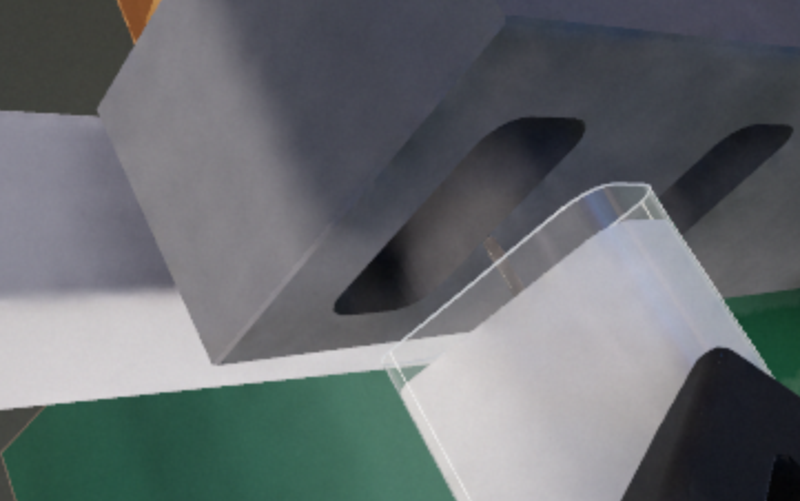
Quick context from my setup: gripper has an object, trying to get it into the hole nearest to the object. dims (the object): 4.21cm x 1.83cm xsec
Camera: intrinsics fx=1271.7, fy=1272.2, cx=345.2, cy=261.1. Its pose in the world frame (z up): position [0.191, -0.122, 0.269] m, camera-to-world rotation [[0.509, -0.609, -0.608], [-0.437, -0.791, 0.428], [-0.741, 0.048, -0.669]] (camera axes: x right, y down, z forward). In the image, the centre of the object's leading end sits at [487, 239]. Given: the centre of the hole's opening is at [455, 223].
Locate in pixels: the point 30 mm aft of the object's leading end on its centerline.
[605, 438]

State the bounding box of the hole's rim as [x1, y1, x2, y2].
[333, 117, 585, 315]

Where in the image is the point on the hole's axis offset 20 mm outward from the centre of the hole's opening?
[526, 347]

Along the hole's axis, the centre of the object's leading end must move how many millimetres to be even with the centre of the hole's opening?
5.0 mm

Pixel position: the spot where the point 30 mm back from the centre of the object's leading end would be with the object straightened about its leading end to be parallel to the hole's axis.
[602, 435]

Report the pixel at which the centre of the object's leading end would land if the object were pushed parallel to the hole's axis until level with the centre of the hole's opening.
[470, 209]

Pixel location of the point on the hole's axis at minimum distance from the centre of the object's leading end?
[472, 252]

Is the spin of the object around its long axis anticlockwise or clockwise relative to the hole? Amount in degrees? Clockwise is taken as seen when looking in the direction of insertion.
Clockwise, 7 degrees

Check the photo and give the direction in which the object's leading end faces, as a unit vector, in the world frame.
[0.07, 1.00, 0.06]

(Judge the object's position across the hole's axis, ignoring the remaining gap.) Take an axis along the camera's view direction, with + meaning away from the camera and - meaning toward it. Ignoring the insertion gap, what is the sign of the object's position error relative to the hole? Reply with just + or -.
-

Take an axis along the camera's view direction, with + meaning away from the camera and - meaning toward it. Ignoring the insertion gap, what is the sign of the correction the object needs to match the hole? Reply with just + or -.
+

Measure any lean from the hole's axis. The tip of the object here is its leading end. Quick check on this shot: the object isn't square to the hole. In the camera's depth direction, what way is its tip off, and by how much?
Toward the camera, 4°

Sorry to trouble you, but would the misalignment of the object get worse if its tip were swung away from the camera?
No

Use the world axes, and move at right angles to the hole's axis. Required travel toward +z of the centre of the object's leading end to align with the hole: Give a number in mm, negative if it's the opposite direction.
0.6

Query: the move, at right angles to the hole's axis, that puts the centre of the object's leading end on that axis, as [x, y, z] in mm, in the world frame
[-2.9, 0.1, 0.6]

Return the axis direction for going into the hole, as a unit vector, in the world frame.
[0.03, 1.00, 0.00]

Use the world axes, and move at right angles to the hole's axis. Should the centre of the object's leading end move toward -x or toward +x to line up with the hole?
-x
